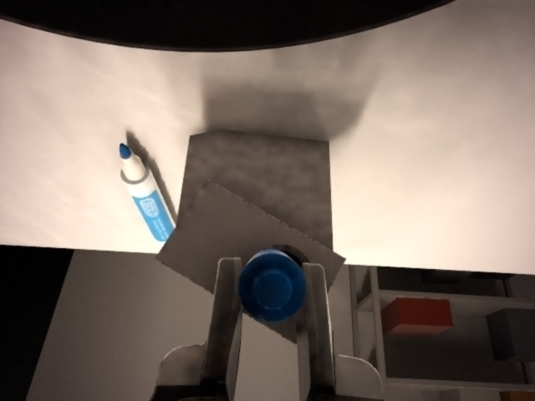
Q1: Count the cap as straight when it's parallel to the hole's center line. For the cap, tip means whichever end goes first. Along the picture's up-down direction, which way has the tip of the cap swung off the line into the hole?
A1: Upward
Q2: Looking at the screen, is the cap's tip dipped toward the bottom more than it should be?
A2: No
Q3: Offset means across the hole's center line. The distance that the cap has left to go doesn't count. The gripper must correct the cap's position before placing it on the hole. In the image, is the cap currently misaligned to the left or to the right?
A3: To the left
